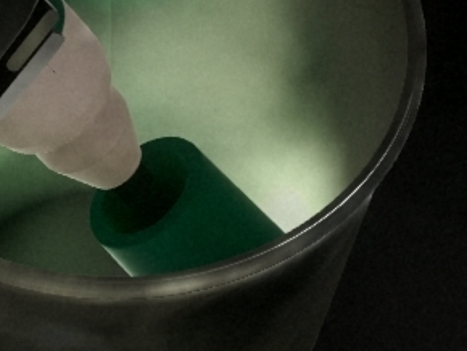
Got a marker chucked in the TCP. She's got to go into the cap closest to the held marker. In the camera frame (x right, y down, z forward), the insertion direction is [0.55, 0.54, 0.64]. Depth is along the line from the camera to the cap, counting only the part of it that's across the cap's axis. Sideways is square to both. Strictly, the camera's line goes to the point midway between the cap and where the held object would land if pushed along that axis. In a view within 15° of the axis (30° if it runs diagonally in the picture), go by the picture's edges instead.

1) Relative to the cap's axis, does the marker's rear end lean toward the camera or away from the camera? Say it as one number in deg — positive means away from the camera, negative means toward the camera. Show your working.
If it were straight, the marker would be seen about 52° from end-on
It's seen about 50° from end-on
Its rear end leans 52 - 50 = 2° toward the camera, so its leading end points away from the camera
Final answer: -2

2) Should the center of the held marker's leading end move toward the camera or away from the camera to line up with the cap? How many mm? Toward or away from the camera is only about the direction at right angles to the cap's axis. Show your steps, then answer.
Leading end at [145, 192], cap at [144, 191]
Gap along the axis ≈ 4.0 mm
Pushed straight in, it lands at [164, 211]
Its miss has a component of 28.0 px toward the camera
Scale that way ≈ 5.13 px/mm
Offset = 28.0 / 5.13 = 5.5 mm
Final answer: 5.5 mm away

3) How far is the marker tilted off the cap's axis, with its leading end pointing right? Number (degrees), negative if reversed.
-1

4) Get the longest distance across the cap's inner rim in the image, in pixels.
103

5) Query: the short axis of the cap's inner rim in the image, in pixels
63

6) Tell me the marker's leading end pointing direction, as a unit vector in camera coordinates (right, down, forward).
[0.53, 0.53, 0.66]

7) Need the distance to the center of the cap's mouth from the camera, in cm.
47.8 cm
